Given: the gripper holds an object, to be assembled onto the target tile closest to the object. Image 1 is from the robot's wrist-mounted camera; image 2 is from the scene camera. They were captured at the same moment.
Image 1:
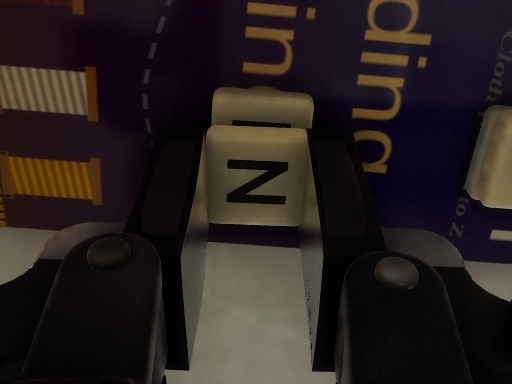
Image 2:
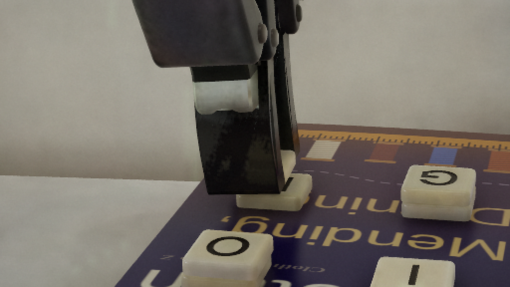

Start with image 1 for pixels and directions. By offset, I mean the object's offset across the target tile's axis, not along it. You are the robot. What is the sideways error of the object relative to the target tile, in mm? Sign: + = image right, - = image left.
-1 mm
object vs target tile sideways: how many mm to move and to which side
1 mm, right
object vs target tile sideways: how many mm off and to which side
1 mm, left
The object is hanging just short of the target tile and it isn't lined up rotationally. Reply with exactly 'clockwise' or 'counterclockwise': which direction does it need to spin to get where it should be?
clockwise
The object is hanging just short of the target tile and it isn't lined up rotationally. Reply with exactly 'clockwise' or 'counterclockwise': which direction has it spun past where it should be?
counterclockwise
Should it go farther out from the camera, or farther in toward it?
Farther in toward the camera, 5 mm.
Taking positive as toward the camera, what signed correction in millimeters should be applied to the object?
+5 mm
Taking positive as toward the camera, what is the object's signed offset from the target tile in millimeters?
-5 mm
